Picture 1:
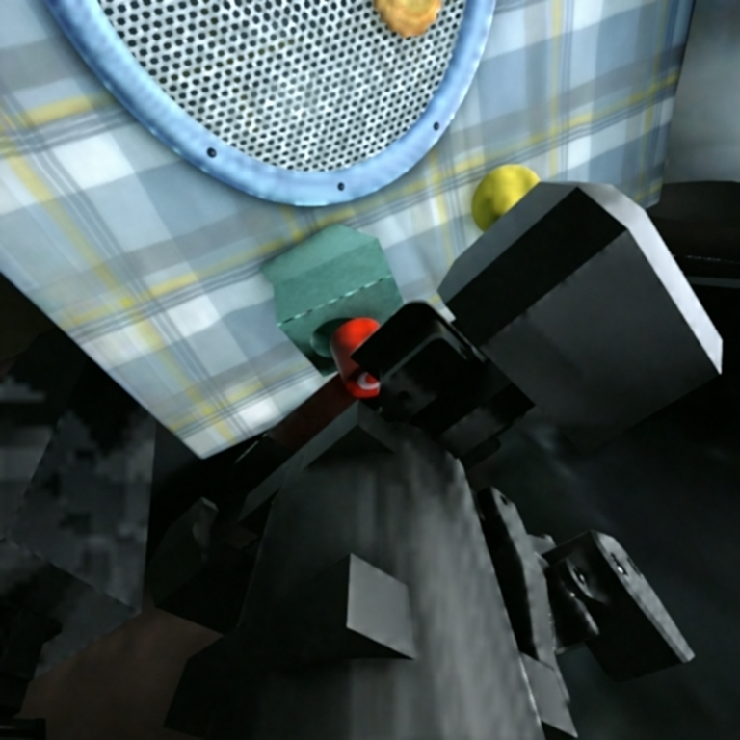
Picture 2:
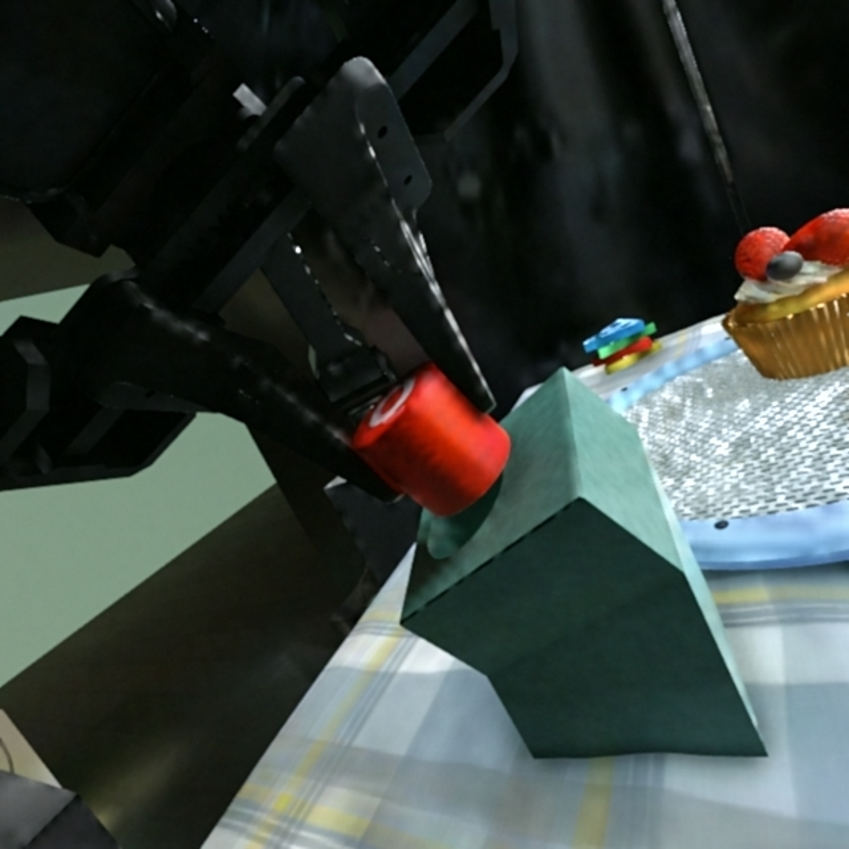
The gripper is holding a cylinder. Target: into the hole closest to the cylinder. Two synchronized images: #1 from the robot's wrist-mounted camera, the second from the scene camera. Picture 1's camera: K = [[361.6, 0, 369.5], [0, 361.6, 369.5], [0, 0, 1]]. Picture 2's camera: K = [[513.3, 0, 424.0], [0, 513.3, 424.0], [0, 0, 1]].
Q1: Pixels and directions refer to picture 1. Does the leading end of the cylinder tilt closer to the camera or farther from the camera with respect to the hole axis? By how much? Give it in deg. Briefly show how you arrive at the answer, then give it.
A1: If it were straight, the cylinder would be seen about 49° from end-on
It's seen about 47° from end-on
Its tail end leans 49 - 47 = 2° closer to the camera, so its leading end points farther from the camera
Answer: 2° farther
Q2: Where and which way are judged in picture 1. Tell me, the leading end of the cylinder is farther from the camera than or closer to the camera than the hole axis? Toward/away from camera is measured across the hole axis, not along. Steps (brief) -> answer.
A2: Picture 1: leading end at (356, 339), hole at (340, 338)
Picture 2: leading end at (468, 473), hole at (463, 505)
Let g be the gap along the axis, d the offset away from picture 1's camera, and s the offset to the right in picture 1
s ≈ 8.5 mm
In picture 1 it looks 2.1 mm out along the axis: 0.75 g + 0.66 d - 0.02 s = 2.1
In picture 2 it looks 3.8 mm out along the axis: 0.92 g - 0.25 d - 0.31 s = 3.8
Solving: g = 6.1 mm, d = -3.4 mm
Answer: Closer
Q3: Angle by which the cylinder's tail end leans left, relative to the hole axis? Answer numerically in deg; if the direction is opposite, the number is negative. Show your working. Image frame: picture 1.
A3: Leading end at (356, 339)
10 mm back along its center line: (362, 352)
If it were straight, that would be at (360, 353)
The difference has a component of 2.5 px right
At about 1.92 px/mm, that's 2.5 / 1.92 = 1.3 mm
Its tail end leans asin(1.3 / 10) = 7° that way, so its leading end points left
Answer: -7
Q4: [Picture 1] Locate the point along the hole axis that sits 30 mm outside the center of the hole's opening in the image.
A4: (350, 382)
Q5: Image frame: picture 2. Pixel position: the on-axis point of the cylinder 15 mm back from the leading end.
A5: (429, 437)
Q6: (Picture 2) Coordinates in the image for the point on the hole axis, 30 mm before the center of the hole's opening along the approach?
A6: (376, 446)
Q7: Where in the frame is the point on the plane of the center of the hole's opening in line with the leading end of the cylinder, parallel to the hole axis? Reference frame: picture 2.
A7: (485, 485)
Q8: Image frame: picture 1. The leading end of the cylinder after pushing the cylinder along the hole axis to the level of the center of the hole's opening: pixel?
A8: (354, 331)
